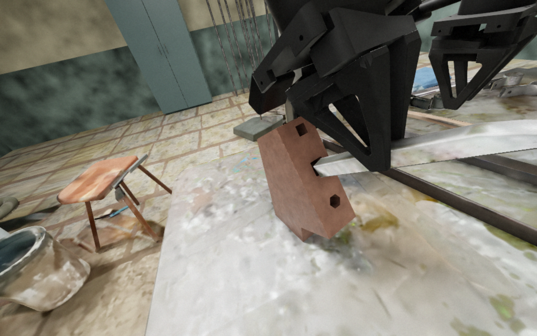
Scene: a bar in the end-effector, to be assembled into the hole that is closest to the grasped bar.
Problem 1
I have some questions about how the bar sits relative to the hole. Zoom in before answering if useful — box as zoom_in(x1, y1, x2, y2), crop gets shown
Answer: zoom_in(280, 110, 380, 210)
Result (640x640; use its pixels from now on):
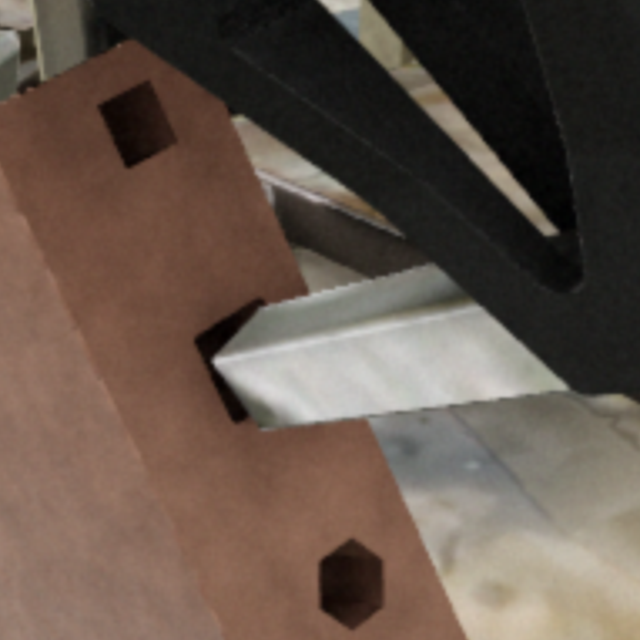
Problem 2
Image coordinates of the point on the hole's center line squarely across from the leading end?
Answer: [261, 359]
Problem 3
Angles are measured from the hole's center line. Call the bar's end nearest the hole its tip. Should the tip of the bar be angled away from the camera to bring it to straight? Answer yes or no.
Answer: yes
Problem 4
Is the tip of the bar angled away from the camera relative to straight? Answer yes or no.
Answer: no
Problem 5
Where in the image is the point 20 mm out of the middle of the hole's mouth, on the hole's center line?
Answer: [328, 352]
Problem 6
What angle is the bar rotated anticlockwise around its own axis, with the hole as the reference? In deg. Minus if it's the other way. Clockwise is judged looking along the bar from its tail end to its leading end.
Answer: 10.9
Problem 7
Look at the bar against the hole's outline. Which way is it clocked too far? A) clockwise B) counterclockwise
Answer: B
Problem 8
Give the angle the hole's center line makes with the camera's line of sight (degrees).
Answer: 36.9
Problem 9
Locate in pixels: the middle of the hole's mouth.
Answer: [248, 360]
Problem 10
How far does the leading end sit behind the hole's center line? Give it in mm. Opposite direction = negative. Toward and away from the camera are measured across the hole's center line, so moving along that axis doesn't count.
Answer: -1
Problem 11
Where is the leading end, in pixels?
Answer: [258, 369]
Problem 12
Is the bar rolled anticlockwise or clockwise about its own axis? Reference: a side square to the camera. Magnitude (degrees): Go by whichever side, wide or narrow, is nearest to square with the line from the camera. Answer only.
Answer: 30.3 degrees anticlockwise
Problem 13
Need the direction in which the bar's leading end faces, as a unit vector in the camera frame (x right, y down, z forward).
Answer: [-0.43, 0.12, 0.90]
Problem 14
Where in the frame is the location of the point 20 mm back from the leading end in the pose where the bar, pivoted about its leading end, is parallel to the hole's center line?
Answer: [341, 362]
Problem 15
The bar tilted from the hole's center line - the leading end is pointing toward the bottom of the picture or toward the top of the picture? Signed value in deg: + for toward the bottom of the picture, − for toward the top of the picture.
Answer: 3.4
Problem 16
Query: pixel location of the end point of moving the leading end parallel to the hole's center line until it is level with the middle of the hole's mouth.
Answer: [245, 370]
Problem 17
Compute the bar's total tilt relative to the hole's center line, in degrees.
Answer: 4.9
